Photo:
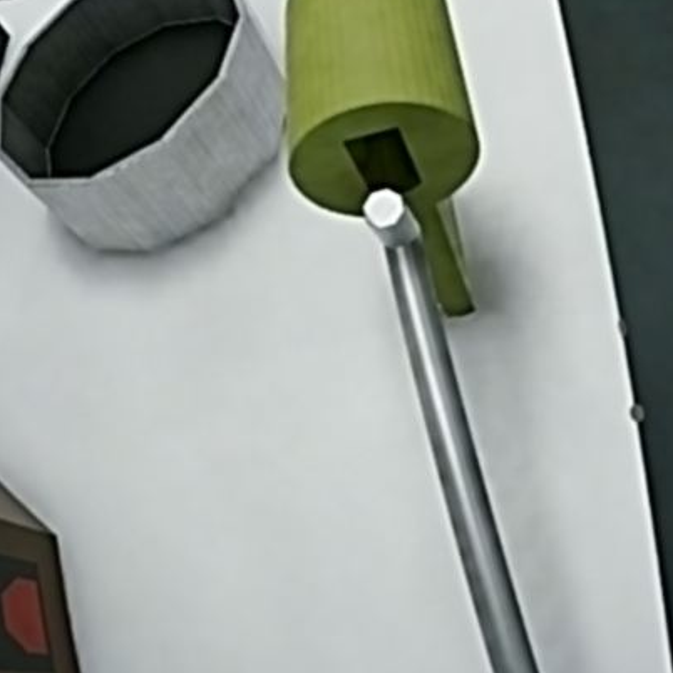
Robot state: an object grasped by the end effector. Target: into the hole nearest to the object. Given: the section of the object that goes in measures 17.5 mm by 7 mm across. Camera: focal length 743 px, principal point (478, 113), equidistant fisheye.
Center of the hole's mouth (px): (385, 165)
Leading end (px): (390, 208)
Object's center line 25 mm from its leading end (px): (420, 337)
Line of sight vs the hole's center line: 53.7°
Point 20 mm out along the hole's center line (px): (397, 253)
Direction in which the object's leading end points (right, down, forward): [-0.25, -0.83, 0.50]
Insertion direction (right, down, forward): [-0.18, -0.76, 0.63]
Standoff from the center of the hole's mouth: 12 mm
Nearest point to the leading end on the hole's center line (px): (392, 217)
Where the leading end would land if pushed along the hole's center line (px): (383, 157)
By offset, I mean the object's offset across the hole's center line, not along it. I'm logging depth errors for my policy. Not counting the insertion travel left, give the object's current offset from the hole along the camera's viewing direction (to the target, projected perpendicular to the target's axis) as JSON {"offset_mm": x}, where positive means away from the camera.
{"offset_mm": -3}
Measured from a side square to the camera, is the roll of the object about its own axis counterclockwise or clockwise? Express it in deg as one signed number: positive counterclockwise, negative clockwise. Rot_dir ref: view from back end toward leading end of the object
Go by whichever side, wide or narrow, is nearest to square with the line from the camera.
8.4
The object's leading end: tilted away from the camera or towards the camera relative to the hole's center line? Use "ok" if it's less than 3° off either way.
Towards
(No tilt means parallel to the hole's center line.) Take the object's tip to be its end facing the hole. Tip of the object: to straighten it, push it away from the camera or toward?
Away
